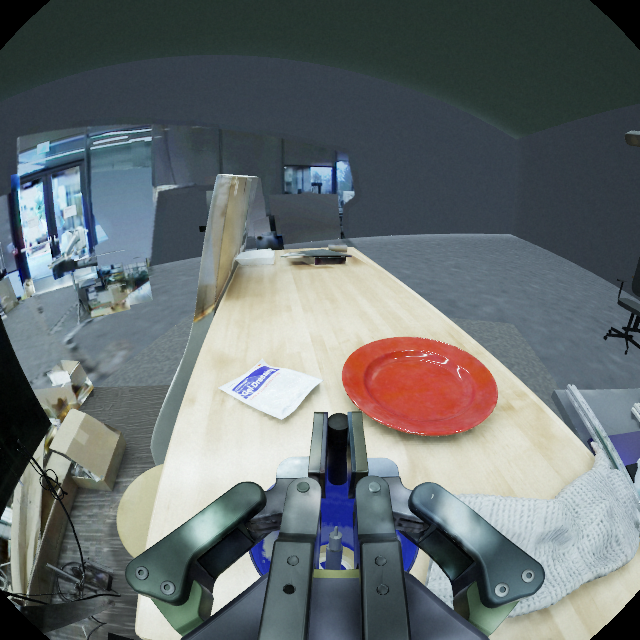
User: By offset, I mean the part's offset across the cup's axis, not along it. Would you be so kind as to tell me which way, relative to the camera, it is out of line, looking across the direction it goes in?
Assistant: Away from the camera

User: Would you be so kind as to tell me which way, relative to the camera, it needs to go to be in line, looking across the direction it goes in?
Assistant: Toward the camera

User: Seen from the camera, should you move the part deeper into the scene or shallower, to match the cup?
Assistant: Shallower
